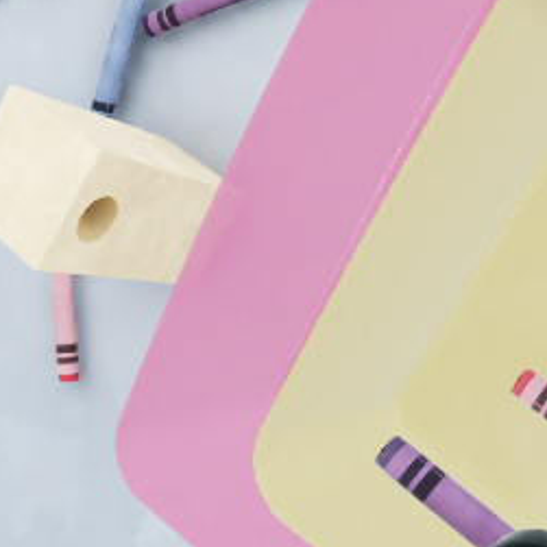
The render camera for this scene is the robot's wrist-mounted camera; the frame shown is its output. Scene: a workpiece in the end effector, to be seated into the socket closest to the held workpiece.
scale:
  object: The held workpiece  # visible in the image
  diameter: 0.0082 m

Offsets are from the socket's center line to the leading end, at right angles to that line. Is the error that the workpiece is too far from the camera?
Yes

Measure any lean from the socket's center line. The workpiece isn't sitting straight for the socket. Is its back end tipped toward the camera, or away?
Away

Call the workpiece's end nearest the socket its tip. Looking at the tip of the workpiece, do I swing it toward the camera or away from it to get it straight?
Away

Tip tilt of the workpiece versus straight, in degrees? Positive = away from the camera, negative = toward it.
-3°
